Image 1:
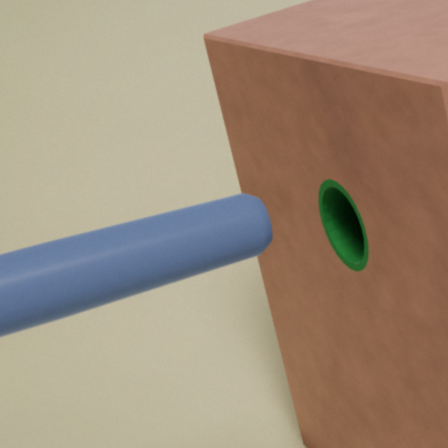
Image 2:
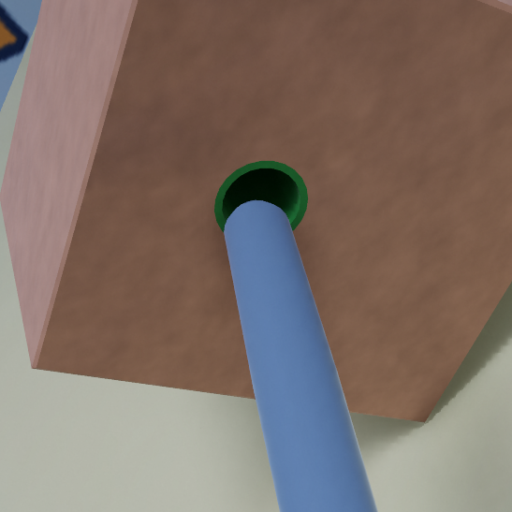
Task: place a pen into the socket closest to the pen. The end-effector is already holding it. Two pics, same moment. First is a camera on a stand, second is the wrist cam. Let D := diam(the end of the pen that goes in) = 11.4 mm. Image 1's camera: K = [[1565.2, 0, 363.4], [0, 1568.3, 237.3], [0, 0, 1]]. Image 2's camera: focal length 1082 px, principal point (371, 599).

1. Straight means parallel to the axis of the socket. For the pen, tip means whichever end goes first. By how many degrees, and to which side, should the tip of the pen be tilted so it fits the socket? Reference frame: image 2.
5° to the left
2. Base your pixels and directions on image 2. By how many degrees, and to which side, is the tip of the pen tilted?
5° to the right
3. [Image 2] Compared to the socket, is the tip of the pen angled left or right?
Right.
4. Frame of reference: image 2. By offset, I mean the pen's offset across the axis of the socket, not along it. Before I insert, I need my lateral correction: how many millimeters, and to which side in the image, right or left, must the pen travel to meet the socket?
2.0 mm, right
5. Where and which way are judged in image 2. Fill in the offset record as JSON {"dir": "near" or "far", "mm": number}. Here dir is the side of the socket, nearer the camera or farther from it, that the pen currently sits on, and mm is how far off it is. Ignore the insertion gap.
{"dir": "near", "mm": 9.4}
